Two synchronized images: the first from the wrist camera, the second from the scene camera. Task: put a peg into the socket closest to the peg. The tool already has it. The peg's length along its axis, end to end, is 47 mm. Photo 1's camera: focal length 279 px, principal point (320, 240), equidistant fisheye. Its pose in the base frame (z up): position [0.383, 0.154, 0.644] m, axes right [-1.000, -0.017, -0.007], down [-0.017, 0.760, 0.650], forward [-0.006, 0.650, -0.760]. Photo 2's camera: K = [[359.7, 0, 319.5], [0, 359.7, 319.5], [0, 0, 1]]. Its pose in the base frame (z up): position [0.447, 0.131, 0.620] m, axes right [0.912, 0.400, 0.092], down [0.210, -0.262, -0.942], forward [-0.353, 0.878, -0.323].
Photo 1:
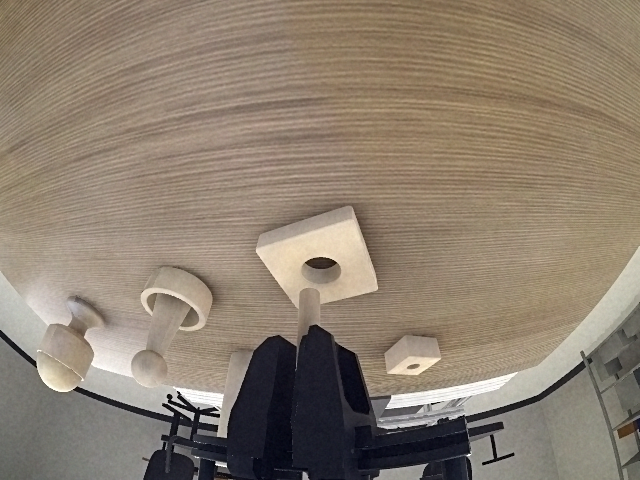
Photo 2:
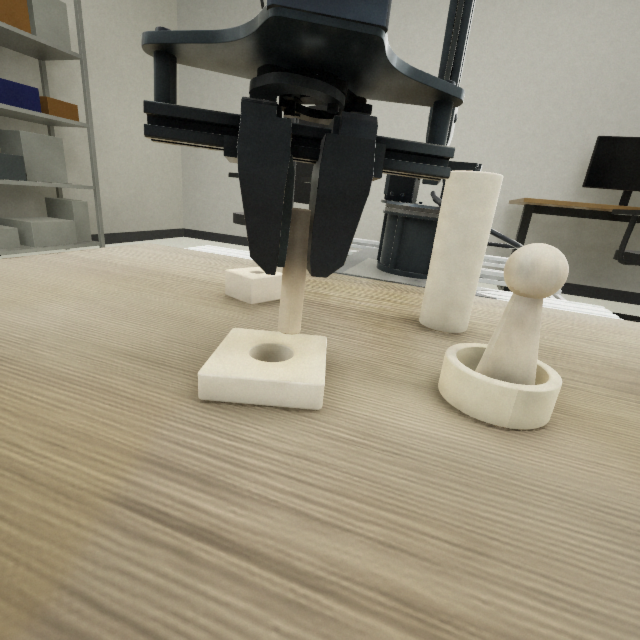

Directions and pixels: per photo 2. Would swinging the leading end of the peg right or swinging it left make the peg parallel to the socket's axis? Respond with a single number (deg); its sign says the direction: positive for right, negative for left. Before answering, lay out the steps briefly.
Leading end at (289, 331)
30 mm back along its center line: (295, 254)
If it were straight, that would be at (294, 255)
The difference has a component of 1.7 px right
At about 2.71 px/mm, that's 1.7 / 2.71 = 0.6 mm
Its tail end leans asin(0.6 / 30) = 1° that way, so its leading end points left
Final answer: 1
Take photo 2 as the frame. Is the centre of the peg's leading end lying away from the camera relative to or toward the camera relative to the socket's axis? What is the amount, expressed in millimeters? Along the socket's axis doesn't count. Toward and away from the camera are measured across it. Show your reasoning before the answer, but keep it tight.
Photo 2: leading end at (289, 331), socket at (271, 351)
Photo 1: leading end at (309, 293), socket at (320, 272)
Let g be the gap along the axis, d the offset away from photo 2's camera, and s the offset to the right in photo 2
s ≈ 6.4 mm
In photo 2 it looks 8.2 mm out along the axis: 0.91 g + 0.41 d - 0.01 s = 8.2
In photo 1 it looks -4.8 mm across the axis (right is positive): 0.46 d - 0.89 s = -4.8
Solving: g = 8.2 mm, d = 1.9 mm
Final answer: away, 1.9 mm
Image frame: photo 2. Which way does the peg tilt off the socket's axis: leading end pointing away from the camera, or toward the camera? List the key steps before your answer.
If it were straight, the peg would be seen about 69° from end-on
It's seen about 73° from end-on
Its tail end leans 73 - 69 = 4° away from the camera, so its leading end points toward the camera
Final answer: toward
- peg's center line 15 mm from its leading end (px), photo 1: (309, 323)
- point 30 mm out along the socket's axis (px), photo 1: (320, 330)
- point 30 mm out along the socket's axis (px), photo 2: (275, 277)
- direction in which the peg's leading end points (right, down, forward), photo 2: [-0.11, 0.96, 0.26]
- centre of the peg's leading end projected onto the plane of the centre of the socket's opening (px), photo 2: (287, 350)
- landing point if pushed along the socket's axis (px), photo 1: (310, 278)
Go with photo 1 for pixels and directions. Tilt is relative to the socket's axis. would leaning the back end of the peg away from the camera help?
no
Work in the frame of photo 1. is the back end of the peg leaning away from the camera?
yes
